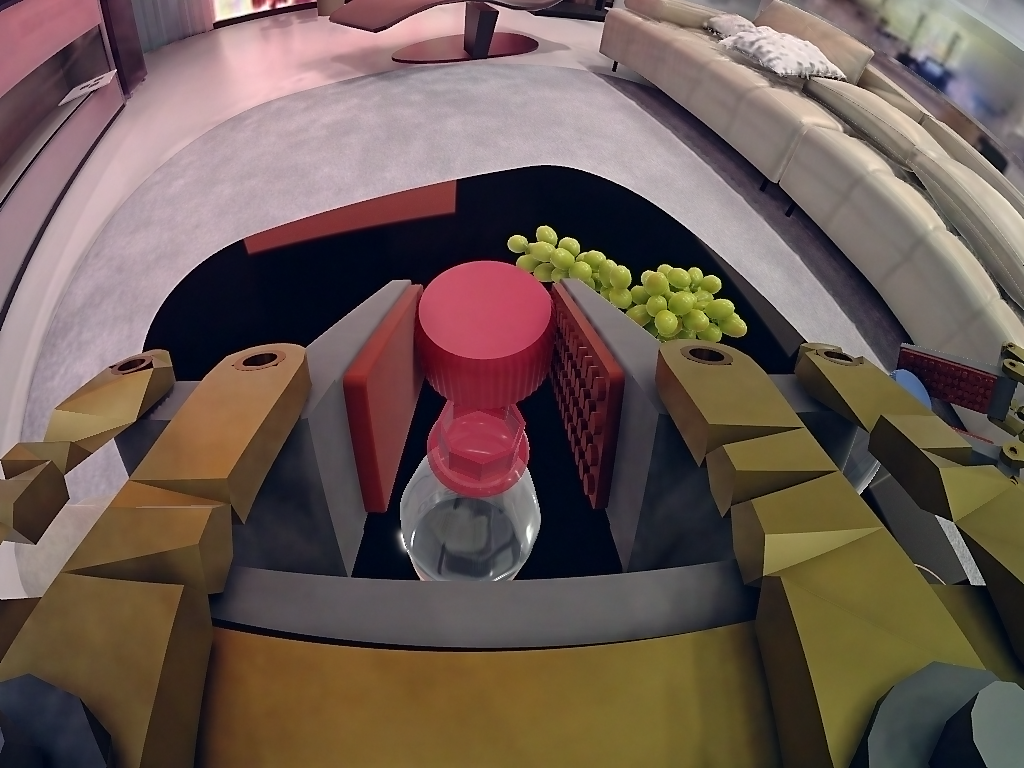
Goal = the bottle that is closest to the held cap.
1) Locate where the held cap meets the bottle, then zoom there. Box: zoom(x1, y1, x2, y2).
zoom(350, 250, 600, 500)
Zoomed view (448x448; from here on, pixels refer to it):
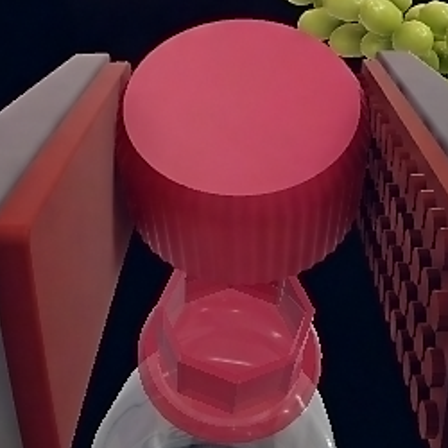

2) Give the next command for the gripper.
Tilt the held cap's back end 5° to the right, pivoting on its lower end. Move the held cap 1.0 mm to the right and 2.6 mm nearer to the camera. Then guide it straight on.

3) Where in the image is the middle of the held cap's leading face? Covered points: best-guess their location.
[243, 182]

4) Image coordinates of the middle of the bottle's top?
[235, 310]

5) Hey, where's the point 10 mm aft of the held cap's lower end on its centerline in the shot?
[242, 132]

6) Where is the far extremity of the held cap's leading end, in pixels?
[254, 95]

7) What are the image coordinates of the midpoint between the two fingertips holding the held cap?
[242, 141]

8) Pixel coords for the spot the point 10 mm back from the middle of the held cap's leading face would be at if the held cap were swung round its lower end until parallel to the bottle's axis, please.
[249, 132]

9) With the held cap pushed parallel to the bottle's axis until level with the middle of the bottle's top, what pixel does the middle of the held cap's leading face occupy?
[230, 294]

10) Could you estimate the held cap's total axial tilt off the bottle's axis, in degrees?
5
